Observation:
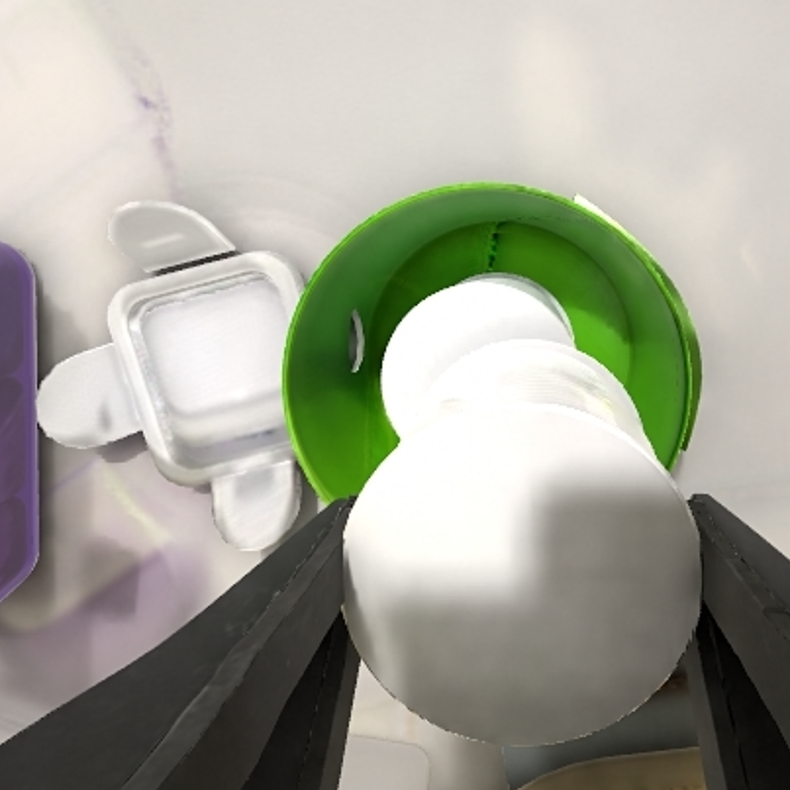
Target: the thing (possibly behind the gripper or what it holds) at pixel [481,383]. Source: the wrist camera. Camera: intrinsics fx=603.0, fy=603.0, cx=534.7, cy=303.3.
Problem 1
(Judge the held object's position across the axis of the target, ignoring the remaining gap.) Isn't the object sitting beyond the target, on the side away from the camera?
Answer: Yes
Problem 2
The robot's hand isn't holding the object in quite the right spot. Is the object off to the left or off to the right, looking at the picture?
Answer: It's off to the right.
